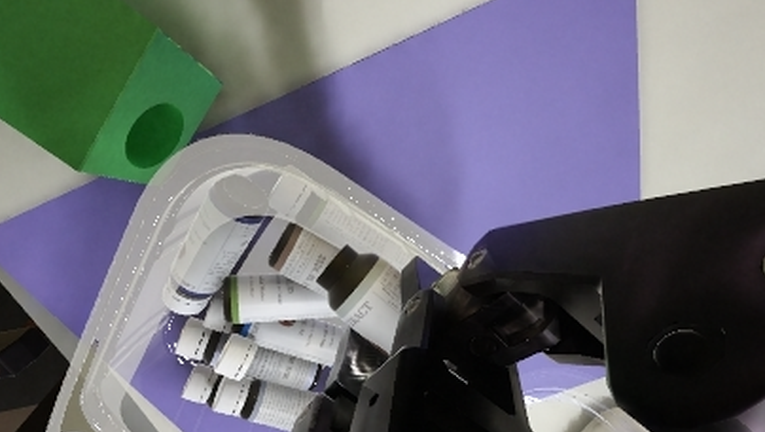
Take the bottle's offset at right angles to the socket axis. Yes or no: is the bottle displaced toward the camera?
Yes

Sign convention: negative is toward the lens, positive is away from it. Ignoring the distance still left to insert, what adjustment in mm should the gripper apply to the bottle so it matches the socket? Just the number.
13.6

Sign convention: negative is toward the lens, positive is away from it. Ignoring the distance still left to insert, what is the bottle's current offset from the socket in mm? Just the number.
-13.6

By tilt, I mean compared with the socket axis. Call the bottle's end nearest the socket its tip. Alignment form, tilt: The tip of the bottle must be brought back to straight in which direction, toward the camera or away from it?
The tip must be brought back 3° away from the camera.

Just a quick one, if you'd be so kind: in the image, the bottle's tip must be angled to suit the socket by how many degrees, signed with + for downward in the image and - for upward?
+4°
